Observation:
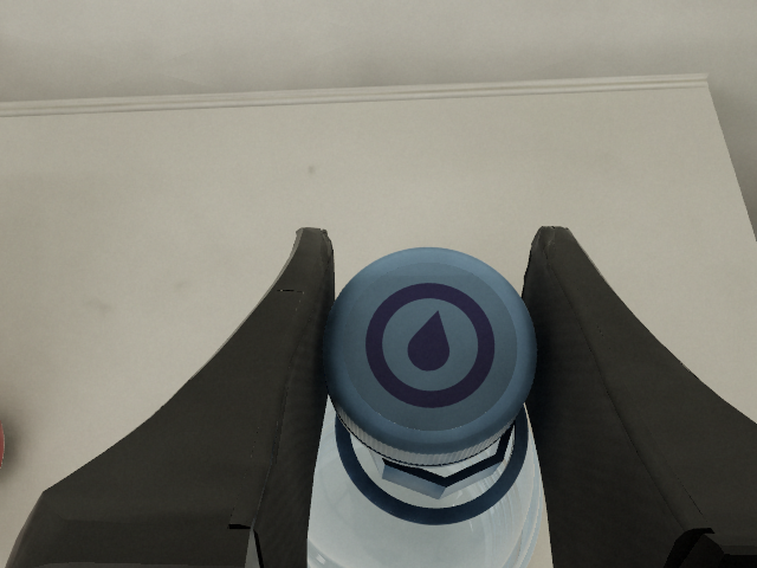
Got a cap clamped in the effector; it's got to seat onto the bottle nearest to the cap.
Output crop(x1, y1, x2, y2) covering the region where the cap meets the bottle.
crop(250, 130, 640, 520)
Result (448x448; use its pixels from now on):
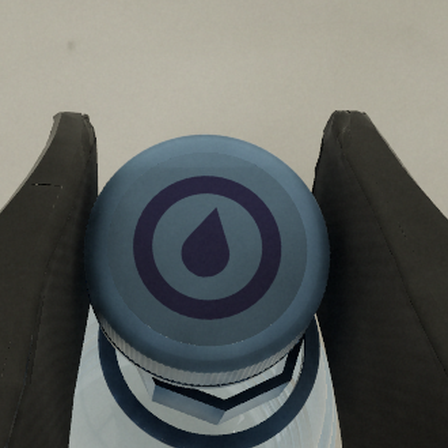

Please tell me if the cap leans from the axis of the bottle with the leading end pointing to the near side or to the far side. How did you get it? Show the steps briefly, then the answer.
Leading end at (202, 271)
10 mm back along its center line: (205, 252)
If it were straight, that would be at (209, 245)
The difference has a component of 8.3 px to the near side
At about 7.41 px/mm, that's 8.3 / 7.41 = 1.1 mm
Its top leans asin(1.1 / 10) = 6° that way, so its leading end points to the far side
Answer: far side

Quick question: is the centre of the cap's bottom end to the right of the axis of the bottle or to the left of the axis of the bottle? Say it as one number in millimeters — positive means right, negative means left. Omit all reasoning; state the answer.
-3.8

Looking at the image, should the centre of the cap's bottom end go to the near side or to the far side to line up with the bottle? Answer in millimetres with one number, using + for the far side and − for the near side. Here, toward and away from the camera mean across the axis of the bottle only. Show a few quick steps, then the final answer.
Leading end at (202, 271), bottle at (217, 316)
Gap along the axis ≈ 3.2 mm
Pushed straight on, it lands at (200, 279)
Its miss has a component of 29.2 px to the far side
Scale that way ≈ 6.93 px/mm
Offset = 29.2 / 6.93 = 4.2 mm
Answer: -4.2
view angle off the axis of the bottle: 18 degrees
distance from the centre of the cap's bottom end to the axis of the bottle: 5.7 mm
